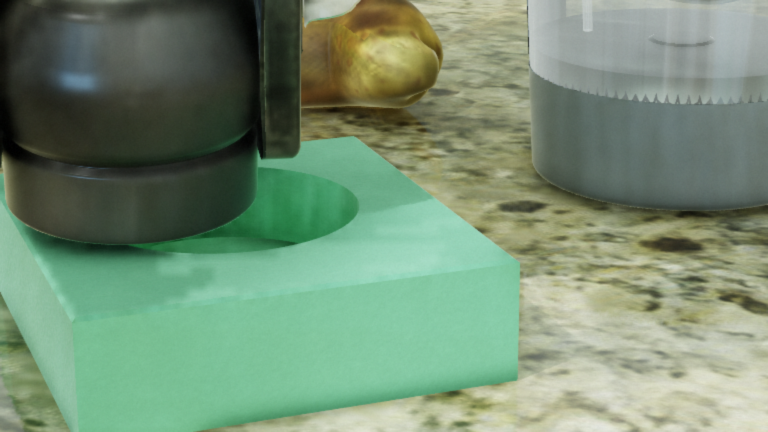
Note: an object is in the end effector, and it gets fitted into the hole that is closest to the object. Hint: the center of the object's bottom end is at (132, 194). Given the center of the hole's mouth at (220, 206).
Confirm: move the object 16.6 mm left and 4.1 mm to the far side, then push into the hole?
Not yet. That move goes the wrong way. Tilt the object's top 5° to the far side, pivoting on its bottom. Move the object 16.6 mm right and 4.1 mm to the far side. Then push it straight in.

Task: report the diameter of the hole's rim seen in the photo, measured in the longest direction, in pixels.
277 px

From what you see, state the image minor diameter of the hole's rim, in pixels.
87 px

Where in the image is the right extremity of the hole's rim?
(359, 201)

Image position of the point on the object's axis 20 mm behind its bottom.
(128, 94)

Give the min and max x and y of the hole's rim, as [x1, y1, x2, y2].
[81, 166, 359, 253]

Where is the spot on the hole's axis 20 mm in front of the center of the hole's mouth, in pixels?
(217, 106)

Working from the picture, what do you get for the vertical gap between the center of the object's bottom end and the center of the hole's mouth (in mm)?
4.4 mm

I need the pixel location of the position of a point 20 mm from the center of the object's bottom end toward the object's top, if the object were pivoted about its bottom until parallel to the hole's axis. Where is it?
(127, 91)

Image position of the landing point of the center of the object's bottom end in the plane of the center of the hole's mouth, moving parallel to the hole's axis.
(133, 217)
